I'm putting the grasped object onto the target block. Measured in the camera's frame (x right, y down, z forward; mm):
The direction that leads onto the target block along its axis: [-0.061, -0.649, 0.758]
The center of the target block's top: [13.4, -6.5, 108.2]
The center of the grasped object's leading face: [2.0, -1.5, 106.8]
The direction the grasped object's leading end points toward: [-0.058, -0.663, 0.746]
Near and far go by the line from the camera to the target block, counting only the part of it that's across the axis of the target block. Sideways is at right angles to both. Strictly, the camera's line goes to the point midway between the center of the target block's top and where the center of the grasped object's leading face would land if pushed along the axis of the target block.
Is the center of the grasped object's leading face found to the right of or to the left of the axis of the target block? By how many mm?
Left, 12.0 mm
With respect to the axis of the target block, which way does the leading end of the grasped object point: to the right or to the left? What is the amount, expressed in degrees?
0°
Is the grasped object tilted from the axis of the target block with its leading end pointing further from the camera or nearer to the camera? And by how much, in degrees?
Nearer, 1°
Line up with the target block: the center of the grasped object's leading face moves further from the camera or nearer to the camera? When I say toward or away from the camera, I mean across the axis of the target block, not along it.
Nearer
